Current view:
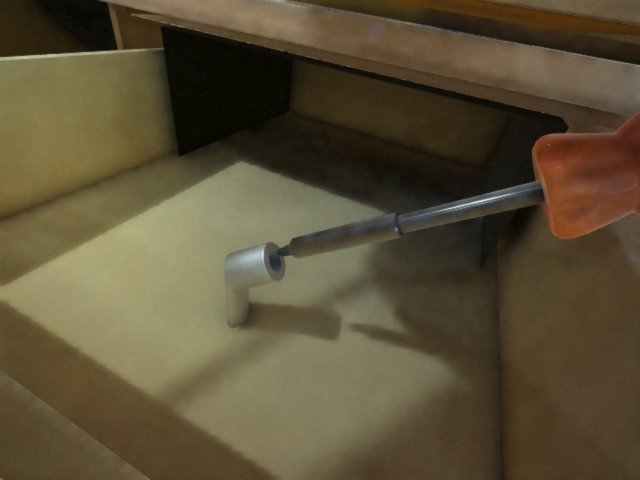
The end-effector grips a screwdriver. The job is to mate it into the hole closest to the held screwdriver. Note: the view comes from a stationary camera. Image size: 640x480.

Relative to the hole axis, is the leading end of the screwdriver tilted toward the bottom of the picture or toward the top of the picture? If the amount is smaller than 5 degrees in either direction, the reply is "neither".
neither

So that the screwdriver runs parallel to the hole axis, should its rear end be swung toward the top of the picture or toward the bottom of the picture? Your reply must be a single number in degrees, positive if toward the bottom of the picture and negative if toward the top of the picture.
-2

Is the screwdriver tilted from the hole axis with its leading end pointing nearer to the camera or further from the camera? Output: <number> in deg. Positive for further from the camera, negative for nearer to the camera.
10

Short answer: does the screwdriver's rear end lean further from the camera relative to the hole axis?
no
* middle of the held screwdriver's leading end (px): [276, 252]
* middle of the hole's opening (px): [275, 261]
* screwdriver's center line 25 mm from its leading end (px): [321, 242]
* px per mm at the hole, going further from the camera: 1.1
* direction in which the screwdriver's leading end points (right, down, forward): [-0.83, 0.20, 0.52]
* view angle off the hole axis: 59 degrees
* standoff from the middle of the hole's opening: 2.1 mm
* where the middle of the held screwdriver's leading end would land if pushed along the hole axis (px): [272, 253]
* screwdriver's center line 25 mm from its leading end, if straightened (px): [325, 239]
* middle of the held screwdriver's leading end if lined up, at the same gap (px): [279, 260]
